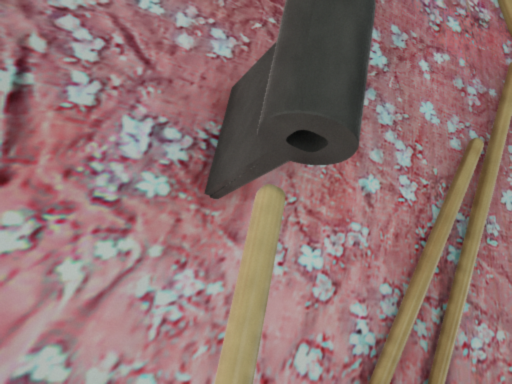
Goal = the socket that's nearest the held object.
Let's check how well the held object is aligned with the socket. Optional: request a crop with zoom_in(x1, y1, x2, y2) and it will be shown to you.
zoom_in(120, 40, 420, 340)
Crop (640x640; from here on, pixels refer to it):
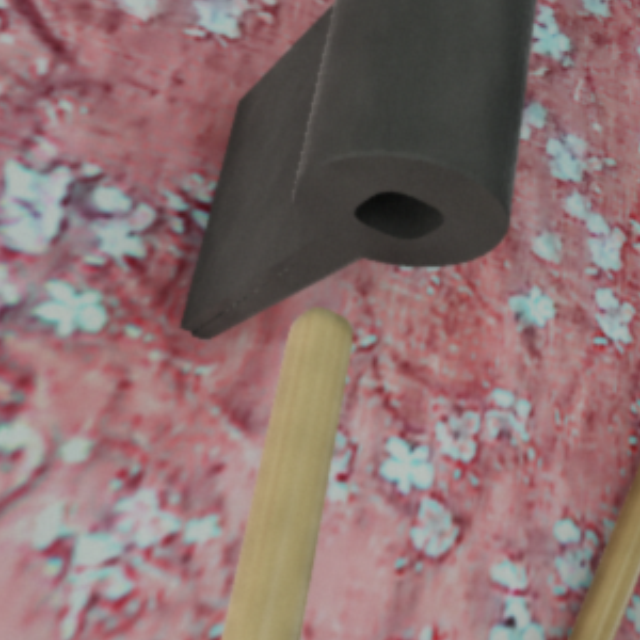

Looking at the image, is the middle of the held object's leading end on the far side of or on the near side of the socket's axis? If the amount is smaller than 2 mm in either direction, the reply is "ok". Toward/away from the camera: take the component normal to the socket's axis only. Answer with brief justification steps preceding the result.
Leading end at [324, 316], socket at [399, 216]
Gap along the axis ≈ 16.5 mm
Pushed straight in, it lands at [348, 195]
Its miss has a component of 11.9 px to the near side
Scale that way ≈ 4.09 px/mm
Offset = 11.9 / 4.09 = 2.9 mm
Answer: Near side

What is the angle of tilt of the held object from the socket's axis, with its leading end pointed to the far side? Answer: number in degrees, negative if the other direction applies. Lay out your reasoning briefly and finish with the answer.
If it were straight, the held object would be seen about 66° from end-on
It's seen about 58° from end-on
Its rear end leans 66 - 58 = 8° to the near side, so its leading end points to the far side
Answer: 8

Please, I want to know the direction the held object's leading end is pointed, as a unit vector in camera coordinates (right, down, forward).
[0.18, -0.84, 0.52]

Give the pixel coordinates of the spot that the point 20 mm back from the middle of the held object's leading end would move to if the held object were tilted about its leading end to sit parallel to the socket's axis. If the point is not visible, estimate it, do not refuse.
[292, 481]

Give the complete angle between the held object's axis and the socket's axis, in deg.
8°
